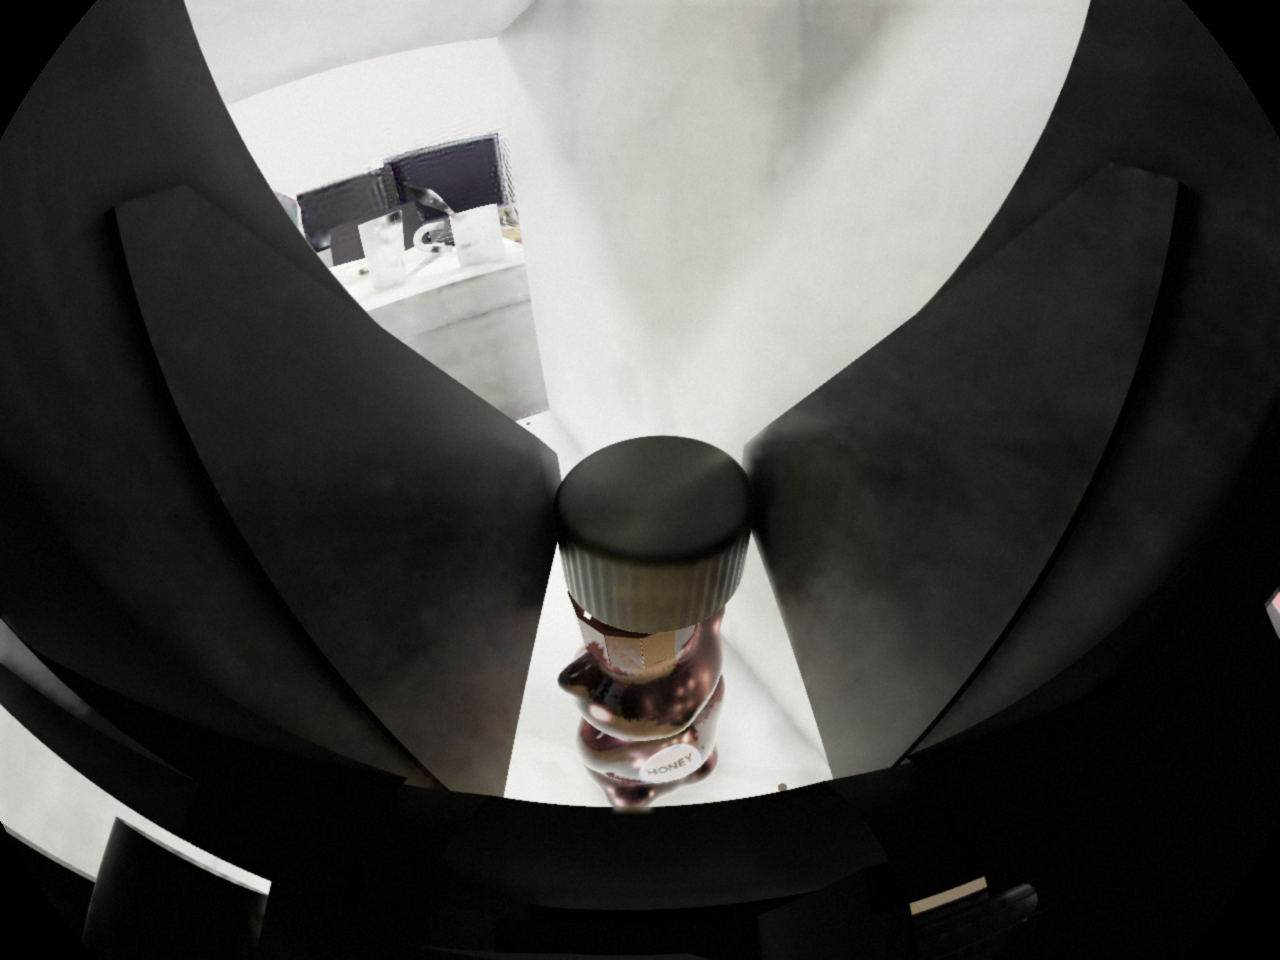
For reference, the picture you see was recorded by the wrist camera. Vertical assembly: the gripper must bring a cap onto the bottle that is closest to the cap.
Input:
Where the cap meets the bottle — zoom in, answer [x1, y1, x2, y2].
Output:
[430, 340, 860, 770]
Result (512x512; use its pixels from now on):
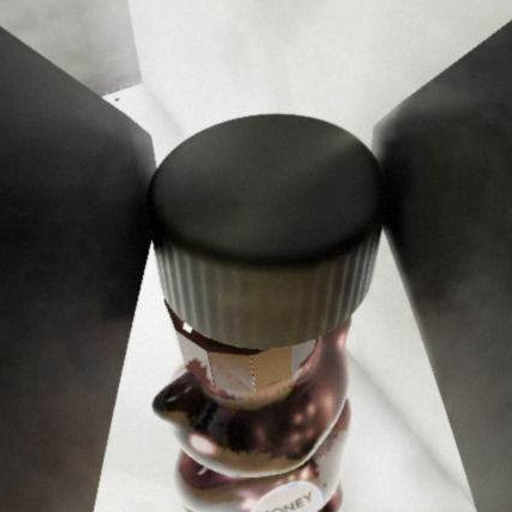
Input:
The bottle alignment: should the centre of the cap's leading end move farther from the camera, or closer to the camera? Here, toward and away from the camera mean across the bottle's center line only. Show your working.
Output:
Bottom at (266, 258), bottle at (241, 290)
Gap along the axis ≈ 22.4 mm
Pushed straight on, it lands at (270, 330)
Its miss has a component of 42.5 px closer to the camera
Scale that way ≈ 3.77 px/mm
Offset = 42.5 / 3.77 = 11.3 mm
=> farther
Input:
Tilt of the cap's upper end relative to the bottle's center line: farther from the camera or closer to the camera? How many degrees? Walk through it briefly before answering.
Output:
Bottom at (266, 258)
20 mm back along its center line: (264, 174)
If it were straight, that would be at (261, 172)
The difference has a component of 2.2 px closer to the camera
At about 4.2 px/mm, that's 2.2 / 4.2 = 0.5 mm
Its upper end leans asin(0.5 / 20) = 1° that way, so its bottom points farther from the camera
=> 1° closer
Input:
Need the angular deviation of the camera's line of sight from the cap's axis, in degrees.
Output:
40
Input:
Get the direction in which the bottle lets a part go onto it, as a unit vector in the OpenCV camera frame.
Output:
[0.06, 0.77, 0.63]
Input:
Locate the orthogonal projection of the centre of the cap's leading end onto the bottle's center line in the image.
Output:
(233, 217)
